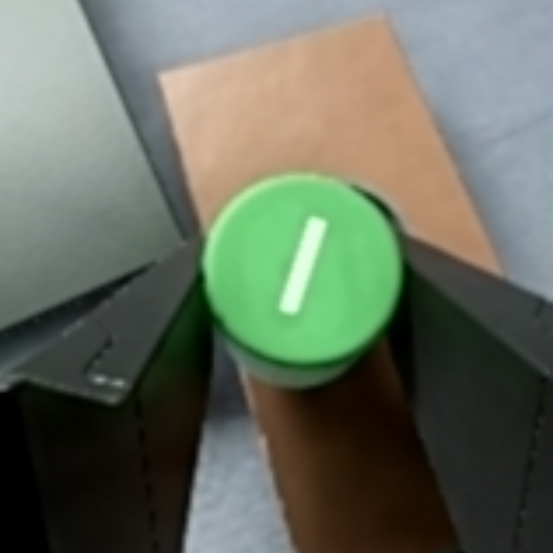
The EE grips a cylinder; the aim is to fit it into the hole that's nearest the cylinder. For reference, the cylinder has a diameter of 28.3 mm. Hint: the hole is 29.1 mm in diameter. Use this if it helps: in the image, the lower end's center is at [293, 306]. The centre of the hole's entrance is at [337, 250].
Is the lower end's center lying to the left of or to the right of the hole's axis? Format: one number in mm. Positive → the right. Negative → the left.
-5
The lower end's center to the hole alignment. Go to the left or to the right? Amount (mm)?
right, 5 mm
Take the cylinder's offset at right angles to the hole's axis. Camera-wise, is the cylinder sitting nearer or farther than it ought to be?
nearer
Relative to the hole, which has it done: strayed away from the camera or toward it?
toward
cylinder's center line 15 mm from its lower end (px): [298, 287]
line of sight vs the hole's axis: 19°
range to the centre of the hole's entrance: 13.4 cm
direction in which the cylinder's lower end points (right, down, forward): [0.03, 0.36, 0.93]
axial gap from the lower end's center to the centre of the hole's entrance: 9 mm
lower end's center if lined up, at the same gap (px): [342, 235]
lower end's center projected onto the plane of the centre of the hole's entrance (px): [290, 317]
